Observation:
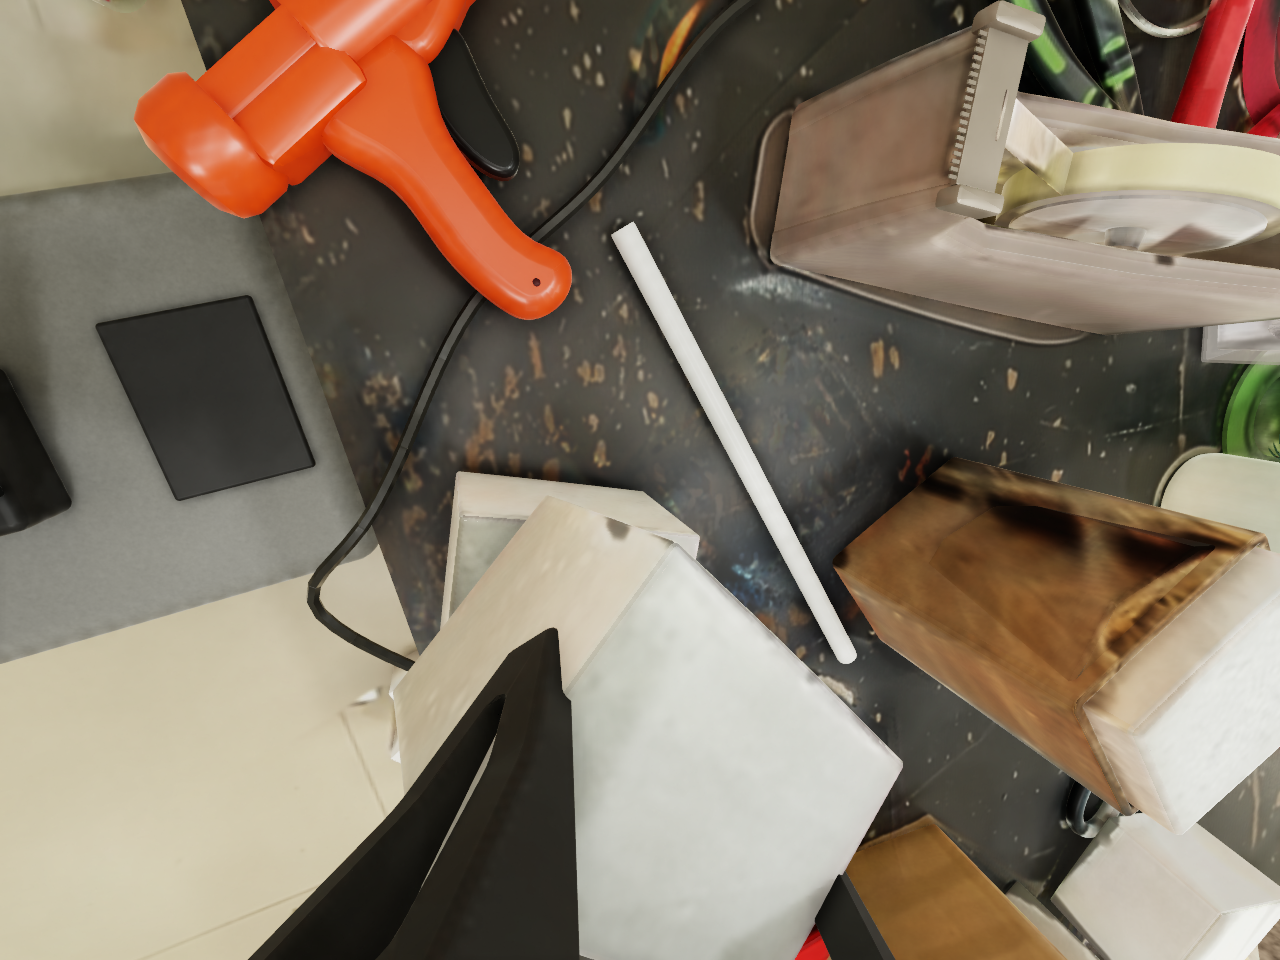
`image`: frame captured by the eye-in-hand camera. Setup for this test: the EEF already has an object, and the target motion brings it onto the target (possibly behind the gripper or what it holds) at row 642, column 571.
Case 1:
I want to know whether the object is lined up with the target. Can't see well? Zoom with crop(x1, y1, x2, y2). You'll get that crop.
crop(60, 170, 850, 960)
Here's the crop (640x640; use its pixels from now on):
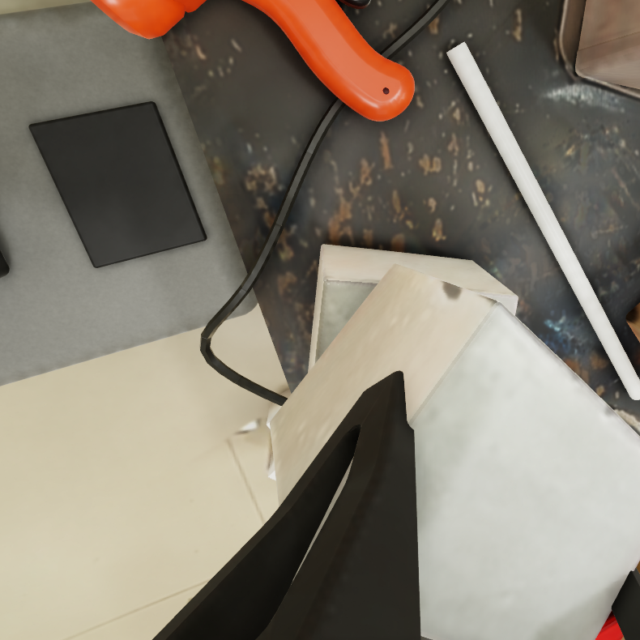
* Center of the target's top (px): (413, 382)
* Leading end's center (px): (417, 396)
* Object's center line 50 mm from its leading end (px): (473, 456)
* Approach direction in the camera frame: [-0.29, -0.23, 0.93]
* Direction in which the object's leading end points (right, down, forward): [-0.42, -0.08, 0.90]
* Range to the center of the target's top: 21.1 cm
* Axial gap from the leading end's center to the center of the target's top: 16.2 mm
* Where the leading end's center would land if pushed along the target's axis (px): (409, 376)
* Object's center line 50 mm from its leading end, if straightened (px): (449, 484)
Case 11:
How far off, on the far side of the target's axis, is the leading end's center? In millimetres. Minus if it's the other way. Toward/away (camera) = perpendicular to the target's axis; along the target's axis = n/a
-3.4
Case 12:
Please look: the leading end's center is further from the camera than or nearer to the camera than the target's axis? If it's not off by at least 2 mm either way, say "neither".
Nearer
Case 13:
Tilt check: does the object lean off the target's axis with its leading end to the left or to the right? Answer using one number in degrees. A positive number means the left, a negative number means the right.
+10
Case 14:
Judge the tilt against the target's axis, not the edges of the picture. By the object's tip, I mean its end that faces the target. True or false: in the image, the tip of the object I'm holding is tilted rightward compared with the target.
False
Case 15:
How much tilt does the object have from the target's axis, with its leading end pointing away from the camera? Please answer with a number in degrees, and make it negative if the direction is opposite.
+5
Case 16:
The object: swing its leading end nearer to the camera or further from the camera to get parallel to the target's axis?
Nearer
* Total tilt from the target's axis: 12 deg
